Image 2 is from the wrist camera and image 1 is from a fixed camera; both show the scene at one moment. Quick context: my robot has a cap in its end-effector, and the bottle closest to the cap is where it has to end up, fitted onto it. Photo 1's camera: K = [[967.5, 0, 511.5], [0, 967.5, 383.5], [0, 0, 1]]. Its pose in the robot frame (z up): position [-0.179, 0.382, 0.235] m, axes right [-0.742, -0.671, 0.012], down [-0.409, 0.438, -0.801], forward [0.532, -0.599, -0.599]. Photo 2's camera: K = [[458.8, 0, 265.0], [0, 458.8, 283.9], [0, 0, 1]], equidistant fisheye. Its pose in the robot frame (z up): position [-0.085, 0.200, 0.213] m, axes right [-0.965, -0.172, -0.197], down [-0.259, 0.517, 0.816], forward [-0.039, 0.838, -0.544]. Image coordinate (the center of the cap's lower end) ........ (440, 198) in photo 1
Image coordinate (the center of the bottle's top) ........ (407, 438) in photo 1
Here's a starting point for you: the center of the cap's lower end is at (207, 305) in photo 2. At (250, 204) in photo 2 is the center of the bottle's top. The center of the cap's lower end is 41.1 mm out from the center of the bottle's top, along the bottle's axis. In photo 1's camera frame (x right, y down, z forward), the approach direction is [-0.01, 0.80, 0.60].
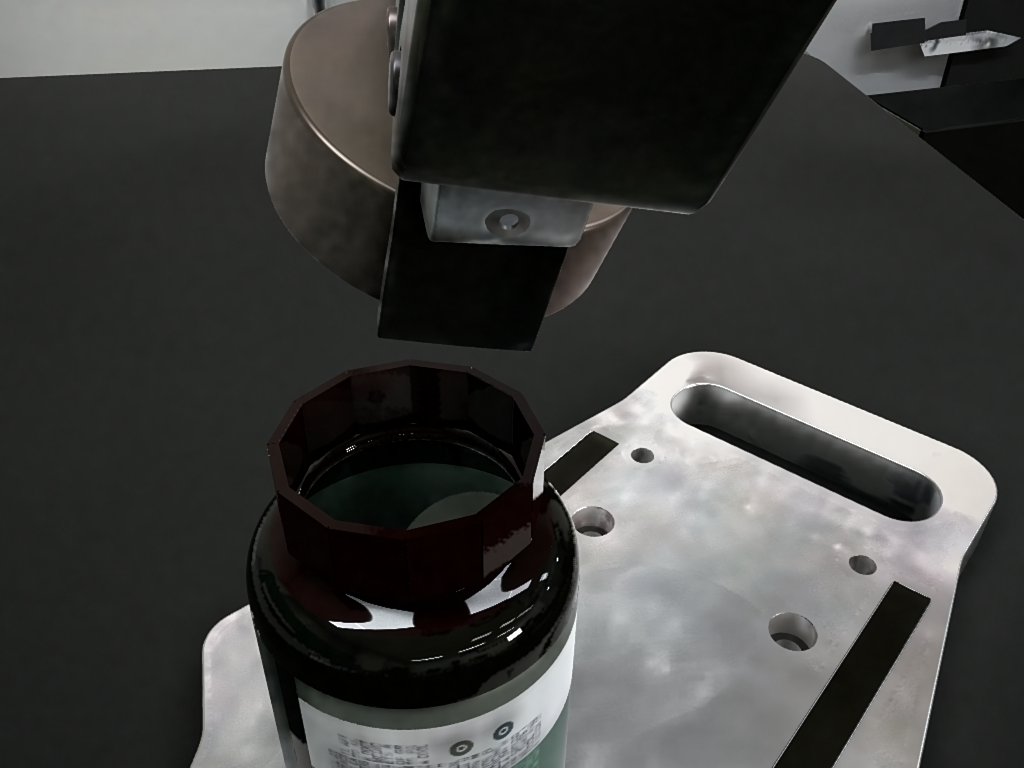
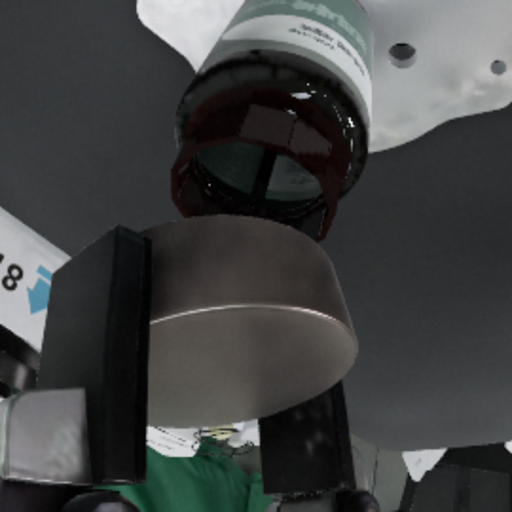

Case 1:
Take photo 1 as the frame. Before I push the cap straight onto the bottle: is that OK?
Not yet. Swing the cap's rear end 17 degrees to the left and 13 degrees away from the viewer, pivoting on its leading end. Shift the cap 0.0075 m to the left and 0.0093 m toward the viewer. Then push it straight on.
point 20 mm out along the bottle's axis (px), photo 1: (400, 344)
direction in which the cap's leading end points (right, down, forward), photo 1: [-0.33, 0.63, 0.70]
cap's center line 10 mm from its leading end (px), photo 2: (213, 347)
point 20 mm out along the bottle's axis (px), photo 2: (233, 260)
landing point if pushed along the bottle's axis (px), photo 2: (250, 173)
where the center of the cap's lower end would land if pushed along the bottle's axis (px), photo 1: (447, 404)
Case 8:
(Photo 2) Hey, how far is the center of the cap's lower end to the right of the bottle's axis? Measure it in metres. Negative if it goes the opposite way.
-0.0026
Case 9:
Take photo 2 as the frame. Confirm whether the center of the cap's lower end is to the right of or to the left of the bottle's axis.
left
